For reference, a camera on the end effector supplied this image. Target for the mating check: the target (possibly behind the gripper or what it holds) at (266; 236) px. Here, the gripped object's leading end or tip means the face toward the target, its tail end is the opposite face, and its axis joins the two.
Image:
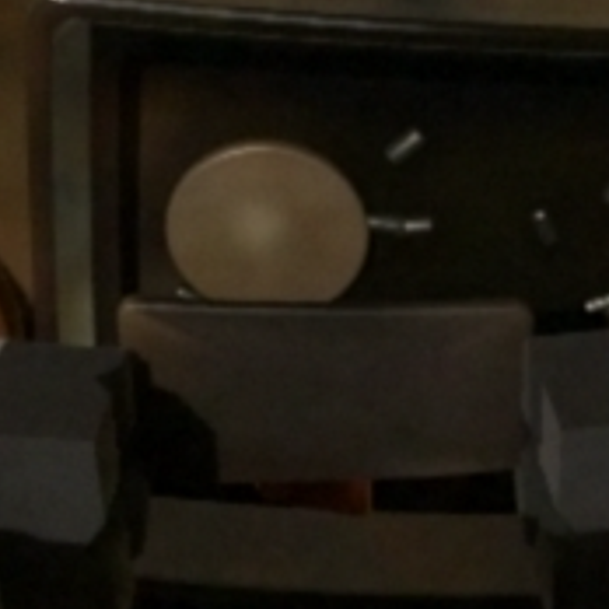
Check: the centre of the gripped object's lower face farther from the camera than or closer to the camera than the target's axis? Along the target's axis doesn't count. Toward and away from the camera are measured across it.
closer
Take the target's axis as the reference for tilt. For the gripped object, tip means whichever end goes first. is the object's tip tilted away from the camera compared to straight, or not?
yes
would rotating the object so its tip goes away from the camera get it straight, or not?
no
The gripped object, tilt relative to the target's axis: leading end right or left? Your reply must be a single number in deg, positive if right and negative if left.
-1
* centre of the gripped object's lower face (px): (329, 383)
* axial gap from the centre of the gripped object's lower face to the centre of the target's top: 27.3 mm
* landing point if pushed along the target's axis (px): (332, 218)
